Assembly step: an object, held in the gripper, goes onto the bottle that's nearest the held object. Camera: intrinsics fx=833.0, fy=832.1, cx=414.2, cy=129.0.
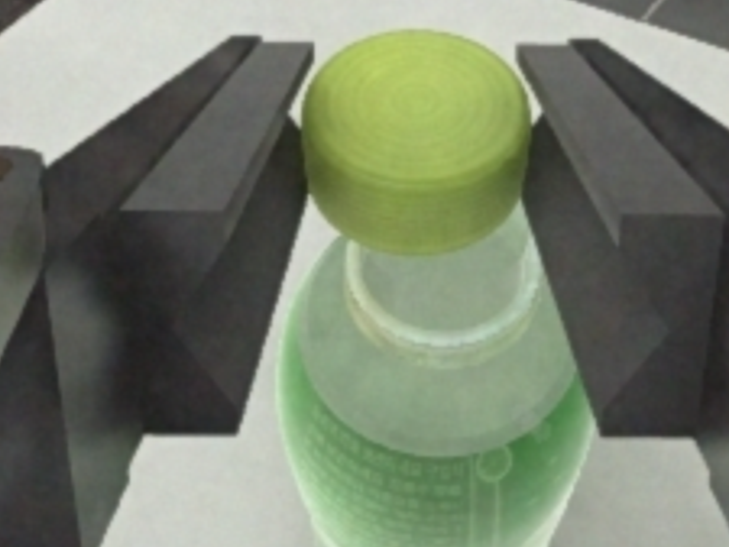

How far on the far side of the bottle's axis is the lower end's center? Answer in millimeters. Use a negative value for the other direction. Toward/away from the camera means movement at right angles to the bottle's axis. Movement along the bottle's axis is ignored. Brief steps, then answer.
Lower end at [415, 165], bottle at [444, 214]
Gap along the axis ≈ 8.8 mm
Pushed straight on, it lands at [415, 202]
Its miss has a component of 11.0 px to the far side
Scale that way ≈ 5.56 px/mm
Offset = 11.0 / 5.56 = 2.0 mm
Answer: 2.0

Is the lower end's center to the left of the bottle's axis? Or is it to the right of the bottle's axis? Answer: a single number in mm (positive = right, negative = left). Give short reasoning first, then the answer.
Lower end at [415, 165], bottle at [444, 214]
Gap along the axis ≈ 8.8 mm
Pushed straight on, it lands at [415, 202]
Its miss has a component of 28.9 px left
Scale that way ≈ 6.84 px/mm
Offset = 28.9 / 6.84 = 4.2 mm
Answer: -4.2

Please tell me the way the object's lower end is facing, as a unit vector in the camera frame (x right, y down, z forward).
[0.00, 0.68, 0.73]

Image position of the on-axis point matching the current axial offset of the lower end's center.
[446, 177]
